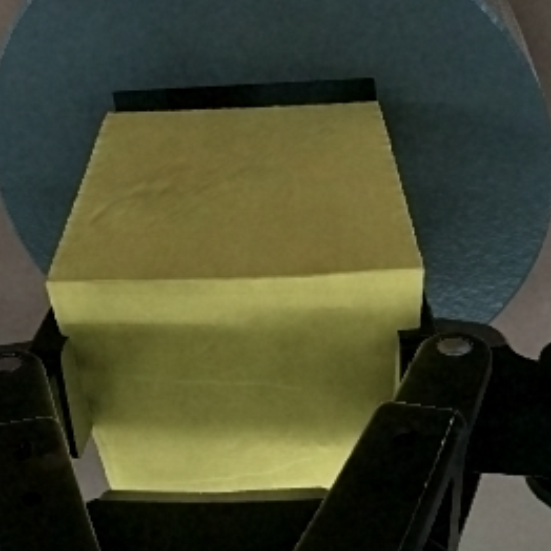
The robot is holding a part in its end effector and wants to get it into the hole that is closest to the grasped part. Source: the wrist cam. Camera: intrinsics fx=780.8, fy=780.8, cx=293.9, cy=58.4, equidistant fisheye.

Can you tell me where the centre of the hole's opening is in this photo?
[255, 196]
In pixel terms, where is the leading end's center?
[249, 215]
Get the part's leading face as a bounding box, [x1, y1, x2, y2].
[104, 99, 379, 307]
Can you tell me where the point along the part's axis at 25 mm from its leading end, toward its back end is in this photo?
[247, 282]
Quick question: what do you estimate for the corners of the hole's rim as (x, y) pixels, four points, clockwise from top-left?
[110, 90], [375, 77], [390, 289], [160, 288]
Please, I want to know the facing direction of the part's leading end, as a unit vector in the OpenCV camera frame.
[-0.03, -0.42, 0.91]
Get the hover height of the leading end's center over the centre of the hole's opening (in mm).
8.3
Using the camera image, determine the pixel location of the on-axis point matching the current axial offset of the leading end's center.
[249, 215]
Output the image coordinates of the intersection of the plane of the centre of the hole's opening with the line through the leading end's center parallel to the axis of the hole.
[255, 196]
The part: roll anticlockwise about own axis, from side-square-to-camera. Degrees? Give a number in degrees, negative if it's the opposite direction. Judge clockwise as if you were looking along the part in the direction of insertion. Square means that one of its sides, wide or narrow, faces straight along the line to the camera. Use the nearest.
6
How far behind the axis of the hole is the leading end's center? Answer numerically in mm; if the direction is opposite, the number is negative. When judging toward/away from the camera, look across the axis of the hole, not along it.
-0.1
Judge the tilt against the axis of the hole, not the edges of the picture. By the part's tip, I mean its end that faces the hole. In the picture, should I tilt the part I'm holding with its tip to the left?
No
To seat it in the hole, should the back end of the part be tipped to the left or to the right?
left
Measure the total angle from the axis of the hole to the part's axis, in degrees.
9
